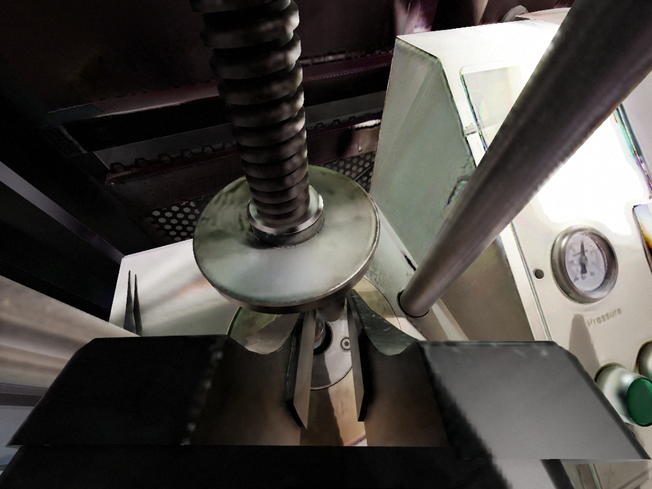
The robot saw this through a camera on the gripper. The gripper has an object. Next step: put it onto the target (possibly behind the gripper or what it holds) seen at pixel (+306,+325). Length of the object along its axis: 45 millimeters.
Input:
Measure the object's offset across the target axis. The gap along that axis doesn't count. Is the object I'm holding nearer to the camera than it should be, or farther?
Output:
It's farther than it should be.
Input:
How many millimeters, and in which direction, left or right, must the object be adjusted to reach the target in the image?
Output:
16.9 mm, left
